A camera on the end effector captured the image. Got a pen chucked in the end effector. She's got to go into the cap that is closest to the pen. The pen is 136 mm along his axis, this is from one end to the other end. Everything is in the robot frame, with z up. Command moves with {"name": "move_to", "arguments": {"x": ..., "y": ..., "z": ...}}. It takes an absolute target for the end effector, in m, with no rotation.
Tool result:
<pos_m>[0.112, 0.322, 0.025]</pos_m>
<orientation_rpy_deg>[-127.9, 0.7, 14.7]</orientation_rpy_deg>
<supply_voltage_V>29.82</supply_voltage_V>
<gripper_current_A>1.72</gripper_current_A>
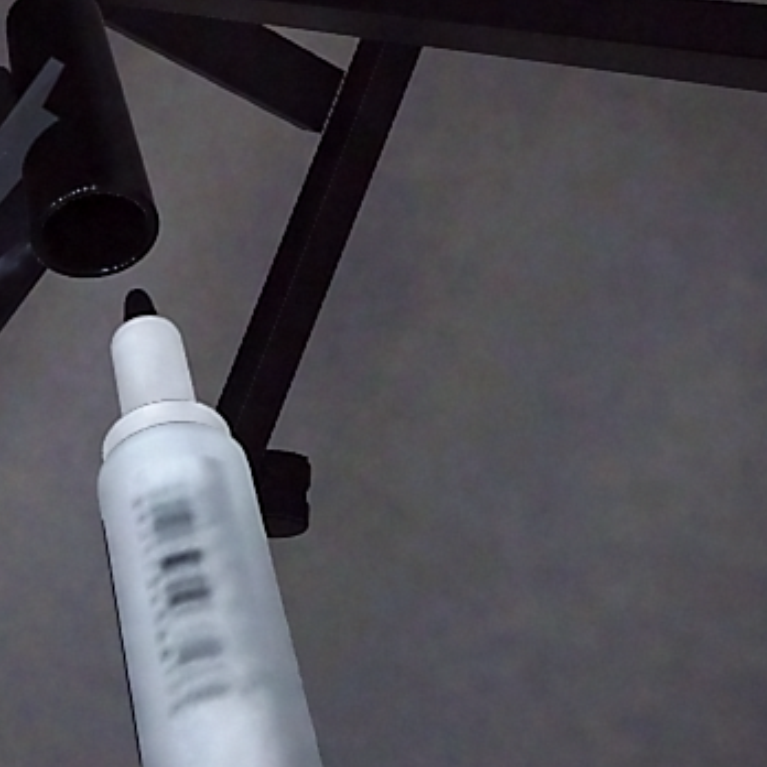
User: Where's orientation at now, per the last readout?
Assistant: [-127.9, 0.7, 14.7]

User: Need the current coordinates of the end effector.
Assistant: [0.112, 0.322, 0.025]
